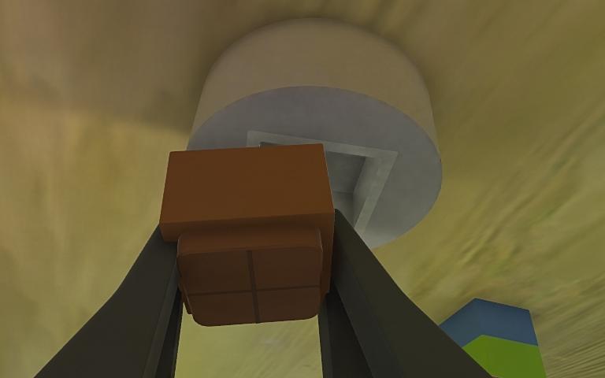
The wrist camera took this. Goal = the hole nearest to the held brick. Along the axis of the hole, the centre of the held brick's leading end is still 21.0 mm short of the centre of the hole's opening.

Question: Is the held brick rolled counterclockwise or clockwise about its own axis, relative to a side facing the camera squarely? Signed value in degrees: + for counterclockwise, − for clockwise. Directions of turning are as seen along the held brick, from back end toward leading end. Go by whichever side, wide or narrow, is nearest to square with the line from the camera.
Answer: +3
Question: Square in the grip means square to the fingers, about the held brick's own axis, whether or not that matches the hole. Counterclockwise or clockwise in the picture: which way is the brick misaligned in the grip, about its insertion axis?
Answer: counterclockwise
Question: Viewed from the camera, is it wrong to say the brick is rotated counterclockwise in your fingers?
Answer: No
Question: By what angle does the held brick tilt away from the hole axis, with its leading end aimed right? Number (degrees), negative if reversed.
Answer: -7
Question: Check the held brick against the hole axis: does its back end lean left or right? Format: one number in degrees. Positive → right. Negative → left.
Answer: +7
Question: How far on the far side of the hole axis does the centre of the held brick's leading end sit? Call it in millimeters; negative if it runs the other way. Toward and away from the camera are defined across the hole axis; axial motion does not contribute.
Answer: -19.4
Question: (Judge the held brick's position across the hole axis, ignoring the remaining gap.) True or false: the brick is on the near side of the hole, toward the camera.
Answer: True
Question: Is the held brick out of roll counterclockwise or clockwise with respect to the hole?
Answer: counterclockwise
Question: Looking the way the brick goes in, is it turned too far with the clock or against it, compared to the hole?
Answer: Against it
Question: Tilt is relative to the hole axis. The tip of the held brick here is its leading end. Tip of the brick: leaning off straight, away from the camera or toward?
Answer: Away
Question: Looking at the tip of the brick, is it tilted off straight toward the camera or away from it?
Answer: Away
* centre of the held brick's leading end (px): (252, 199)
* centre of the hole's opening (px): (311, 189)
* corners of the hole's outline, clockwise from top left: (260, 141), (382, 158), (353, 229), (250, 215)
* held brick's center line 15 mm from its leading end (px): (253, 252)
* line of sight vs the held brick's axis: 47°
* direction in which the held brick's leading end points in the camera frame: [-0.08, -0.72, 0.69]
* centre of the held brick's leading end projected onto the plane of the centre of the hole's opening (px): (261, 136)
